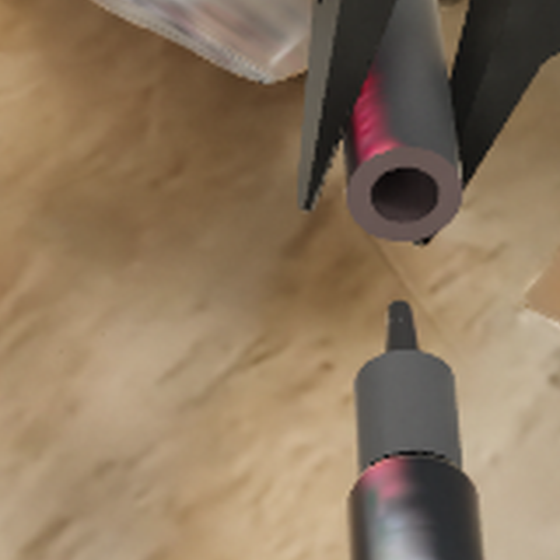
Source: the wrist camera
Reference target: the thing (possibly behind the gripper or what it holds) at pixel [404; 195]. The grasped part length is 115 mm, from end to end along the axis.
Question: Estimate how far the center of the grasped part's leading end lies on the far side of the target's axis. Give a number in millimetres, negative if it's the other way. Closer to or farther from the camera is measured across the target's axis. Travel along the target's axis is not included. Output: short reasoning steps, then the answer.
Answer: Leading end at (399, 307), target at (404, 195)
Gap along the axis ≈ 31.8 mm
Pushed straight in, it lands at (384, 152)
Its miss has a component of 44.7 px towards the camera
Scale that way ≈ 6.26 px/mm
Offset = 44.7 / 6.26 = 7.1 mm
Final answer: -7.1

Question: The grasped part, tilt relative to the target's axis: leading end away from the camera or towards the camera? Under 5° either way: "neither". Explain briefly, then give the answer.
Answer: Leading end at (399, 307)
30 mm back along its center line: (412, 503)
If it were straight, that would be at (415, 481)
The difference has a component of 23.3 px away from the camera
At about 6.7 px/mm, that's 23.3 / 6.7 = 3.5 mm
Its back end leans asin(3.5 / 30) = 7° that way, so its leading end points towards the camera
Final answer: Towards

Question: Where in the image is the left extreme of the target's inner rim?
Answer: (370, 198)

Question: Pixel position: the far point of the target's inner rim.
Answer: (407, 222)

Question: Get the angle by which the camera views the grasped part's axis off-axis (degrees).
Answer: 46

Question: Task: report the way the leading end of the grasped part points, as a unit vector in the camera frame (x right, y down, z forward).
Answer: [-0.02, -0.71, 0.71]

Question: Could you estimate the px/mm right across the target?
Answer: 7.7
